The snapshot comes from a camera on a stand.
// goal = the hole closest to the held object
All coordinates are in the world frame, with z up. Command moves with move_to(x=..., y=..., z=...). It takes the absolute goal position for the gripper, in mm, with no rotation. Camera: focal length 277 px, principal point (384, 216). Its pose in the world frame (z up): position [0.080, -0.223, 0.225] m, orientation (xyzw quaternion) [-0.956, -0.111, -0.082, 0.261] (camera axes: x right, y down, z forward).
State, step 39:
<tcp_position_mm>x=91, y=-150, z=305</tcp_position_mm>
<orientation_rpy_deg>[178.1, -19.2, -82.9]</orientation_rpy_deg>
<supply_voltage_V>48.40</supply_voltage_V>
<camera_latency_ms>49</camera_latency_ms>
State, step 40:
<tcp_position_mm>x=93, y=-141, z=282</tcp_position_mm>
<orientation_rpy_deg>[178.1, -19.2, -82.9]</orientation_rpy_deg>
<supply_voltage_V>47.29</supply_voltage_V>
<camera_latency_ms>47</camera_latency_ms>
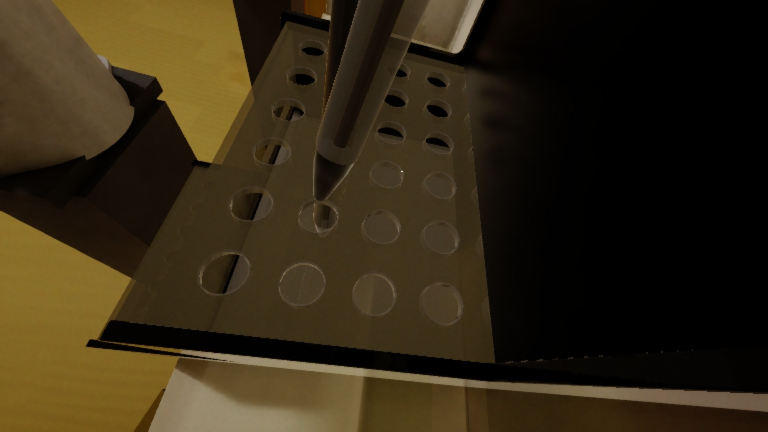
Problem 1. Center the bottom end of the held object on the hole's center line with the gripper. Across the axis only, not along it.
move_to(x=93, y=-141, z=282)
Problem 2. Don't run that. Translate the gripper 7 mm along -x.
move_to(x=86, y=-141, z=282)
